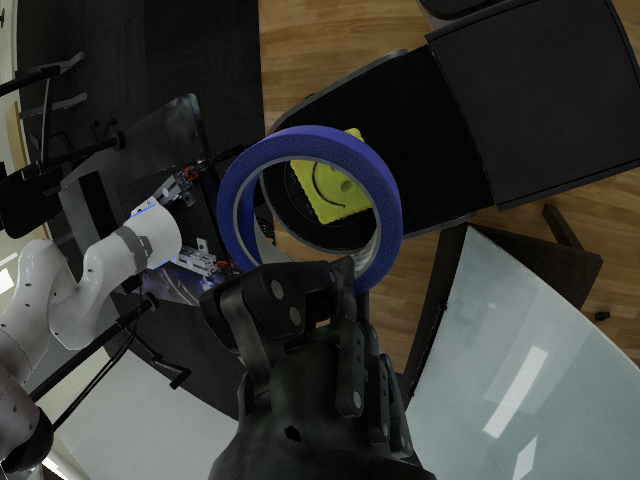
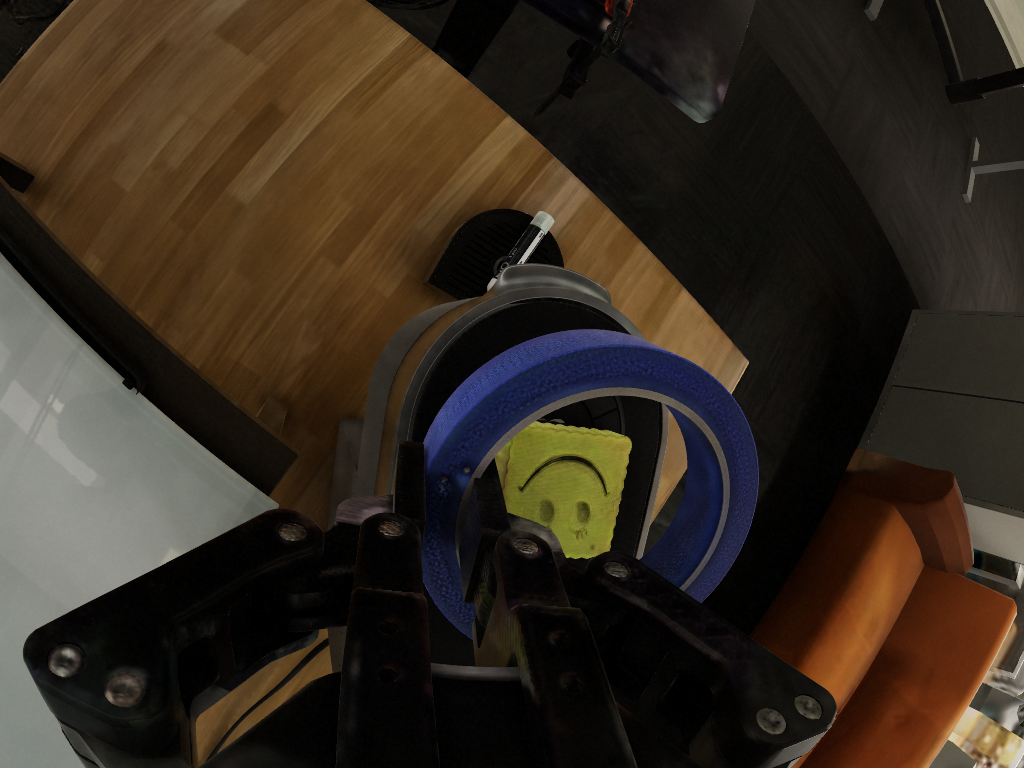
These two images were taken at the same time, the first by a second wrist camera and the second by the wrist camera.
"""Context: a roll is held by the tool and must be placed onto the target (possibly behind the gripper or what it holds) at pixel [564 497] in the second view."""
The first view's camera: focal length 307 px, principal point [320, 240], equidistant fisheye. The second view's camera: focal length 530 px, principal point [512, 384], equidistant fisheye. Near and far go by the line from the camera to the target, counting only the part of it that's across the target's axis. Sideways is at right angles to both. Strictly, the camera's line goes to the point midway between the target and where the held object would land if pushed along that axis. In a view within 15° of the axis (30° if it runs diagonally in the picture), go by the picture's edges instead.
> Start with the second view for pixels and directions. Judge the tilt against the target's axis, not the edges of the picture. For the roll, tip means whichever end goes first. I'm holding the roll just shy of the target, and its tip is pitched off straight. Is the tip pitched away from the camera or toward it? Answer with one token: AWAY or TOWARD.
AWAY

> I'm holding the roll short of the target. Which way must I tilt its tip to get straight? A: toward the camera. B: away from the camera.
A

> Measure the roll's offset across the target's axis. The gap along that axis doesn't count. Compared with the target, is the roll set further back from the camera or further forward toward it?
Further forward

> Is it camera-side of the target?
Yes.

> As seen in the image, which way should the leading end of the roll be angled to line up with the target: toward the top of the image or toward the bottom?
bottom

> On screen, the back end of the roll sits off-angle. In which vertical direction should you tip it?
Up

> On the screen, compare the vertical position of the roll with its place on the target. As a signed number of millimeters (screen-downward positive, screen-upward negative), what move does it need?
+4.1 mm
